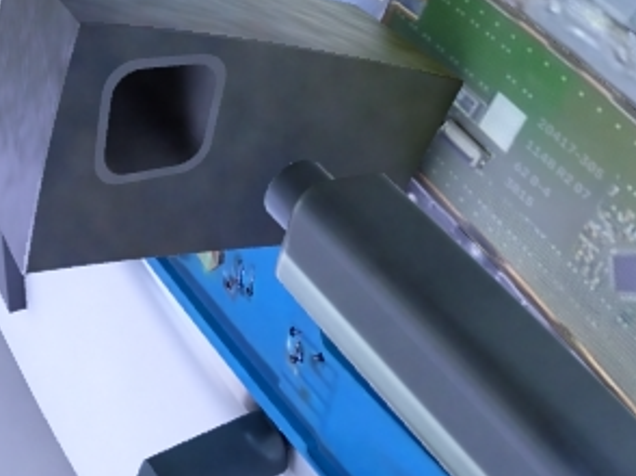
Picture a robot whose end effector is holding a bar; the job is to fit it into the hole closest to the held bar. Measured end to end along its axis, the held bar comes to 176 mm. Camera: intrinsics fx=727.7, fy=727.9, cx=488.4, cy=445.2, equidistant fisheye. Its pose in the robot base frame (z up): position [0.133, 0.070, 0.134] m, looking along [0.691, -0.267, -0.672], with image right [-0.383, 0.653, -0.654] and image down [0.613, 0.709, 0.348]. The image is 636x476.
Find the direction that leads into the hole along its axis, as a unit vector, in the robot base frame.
[0.00, -1.00, 0.00]
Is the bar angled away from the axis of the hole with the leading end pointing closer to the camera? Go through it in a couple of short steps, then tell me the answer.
If it were straight, the bar would be seen about 49° from end-on
It's seen about 51° from end-on
Its back end leans 51 - 49 = 2° farther from the camera, so its leading end points closer to the camera
Answer: Yes
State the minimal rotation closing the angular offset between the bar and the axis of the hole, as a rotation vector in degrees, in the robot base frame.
[1, 0, 1]
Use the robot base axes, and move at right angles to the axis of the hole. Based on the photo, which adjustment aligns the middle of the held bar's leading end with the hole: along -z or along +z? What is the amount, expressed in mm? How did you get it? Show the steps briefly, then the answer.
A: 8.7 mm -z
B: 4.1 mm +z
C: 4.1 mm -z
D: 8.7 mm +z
Move right ≈ -7.5 mm, along [-0.70, 0.00, -0.71]
Move farther from the camera ≈ -4.8 mm, along [0.71, 0.00, -0.70]
z: -7.5 × -0.71 + -4.8 × -0.7 = 8.7 mm
Answer: D
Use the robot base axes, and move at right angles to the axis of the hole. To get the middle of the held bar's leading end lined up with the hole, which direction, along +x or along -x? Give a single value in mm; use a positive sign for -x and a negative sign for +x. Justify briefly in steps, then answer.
Move right ≈ -7.5 mm, along [-0.70, 0.00, -0.71]
Move farther from the camera ≈ -4.8 mm, along [0.71, 0.00, -0.70]
x: -7.5 × -0.7 + -4.8 × 0.71 = 1.8 mm
Answer: -1.8
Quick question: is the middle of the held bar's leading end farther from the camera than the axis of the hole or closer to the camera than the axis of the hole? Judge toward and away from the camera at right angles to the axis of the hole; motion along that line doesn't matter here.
Farther
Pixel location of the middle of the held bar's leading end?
(292, 187)
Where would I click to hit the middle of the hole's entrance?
(160, 119)
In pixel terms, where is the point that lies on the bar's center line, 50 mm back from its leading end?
(538, 442)
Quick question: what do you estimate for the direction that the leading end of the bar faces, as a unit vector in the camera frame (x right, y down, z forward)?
[-0.66, -0.71, 0.24]
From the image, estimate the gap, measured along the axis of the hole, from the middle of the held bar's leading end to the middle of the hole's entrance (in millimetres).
26.3 mm
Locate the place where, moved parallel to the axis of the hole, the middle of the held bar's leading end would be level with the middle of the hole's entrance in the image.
(210, 103)
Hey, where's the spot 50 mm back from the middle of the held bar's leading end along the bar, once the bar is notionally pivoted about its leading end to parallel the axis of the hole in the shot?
(536, 440)
